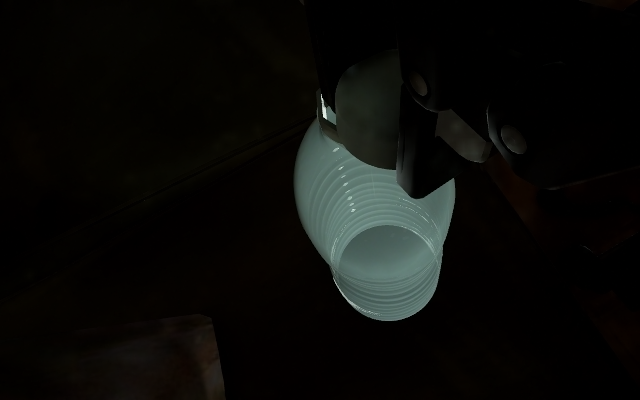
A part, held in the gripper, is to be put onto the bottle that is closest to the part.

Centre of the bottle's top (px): x=357, y=98
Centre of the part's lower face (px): x=393, y=122
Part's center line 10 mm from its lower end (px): x=396, y=95
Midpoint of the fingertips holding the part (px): x=398, y=127
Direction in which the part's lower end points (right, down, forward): [0.06, 0.51, 0.86]
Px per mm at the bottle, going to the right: 3.6
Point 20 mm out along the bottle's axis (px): x=348, y=49
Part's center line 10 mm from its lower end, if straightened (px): x=392, y=99
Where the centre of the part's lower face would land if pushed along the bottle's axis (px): x=394, y=133
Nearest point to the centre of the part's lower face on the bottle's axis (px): x=355, y=87
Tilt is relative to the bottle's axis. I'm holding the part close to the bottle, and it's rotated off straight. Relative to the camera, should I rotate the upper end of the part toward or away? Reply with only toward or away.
toward
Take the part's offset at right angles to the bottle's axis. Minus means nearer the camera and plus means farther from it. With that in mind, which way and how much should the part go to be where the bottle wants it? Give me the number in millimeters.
+12.9 mm
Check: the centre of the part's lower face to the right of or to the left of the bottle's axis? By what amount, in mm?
Right, 8.7 mm
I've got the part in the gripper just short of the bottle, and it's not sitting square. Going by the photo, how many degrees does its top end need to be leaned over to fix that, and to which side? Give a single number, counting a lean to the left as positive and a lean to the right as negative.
7°
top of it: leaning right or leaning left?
right
